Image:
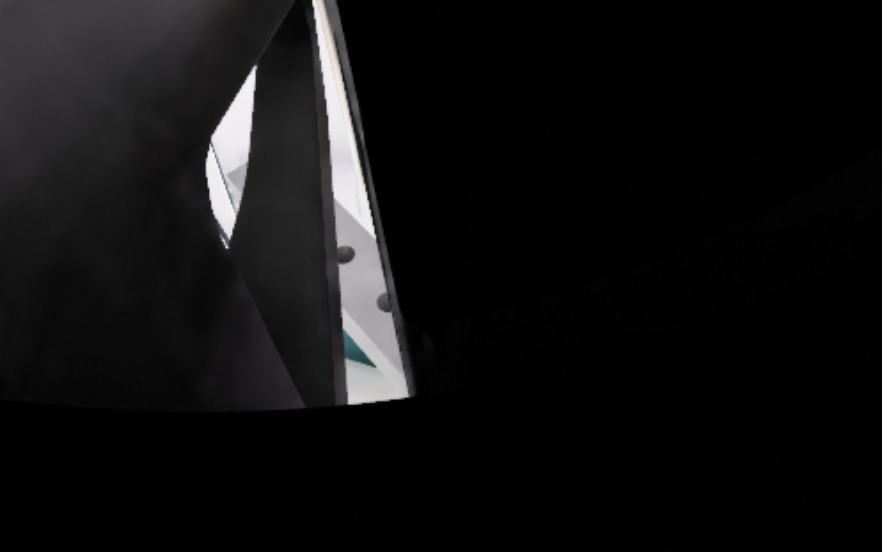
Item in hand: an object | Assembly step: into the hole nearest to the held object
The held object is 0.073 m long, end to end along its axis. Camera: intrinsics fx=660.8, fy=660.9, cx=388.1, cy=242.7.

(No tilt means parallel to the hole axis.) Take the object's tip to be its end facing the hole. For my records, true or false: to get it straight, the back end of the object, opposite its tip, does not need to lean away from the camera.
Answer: False
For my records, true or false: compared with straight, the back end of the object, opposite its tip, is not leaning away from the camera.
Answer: True
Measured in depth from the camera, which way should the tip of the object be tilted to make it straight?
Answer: Toward the camera
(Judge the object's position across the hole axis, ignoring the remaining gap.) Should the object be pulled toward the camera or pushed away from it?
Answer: pushed
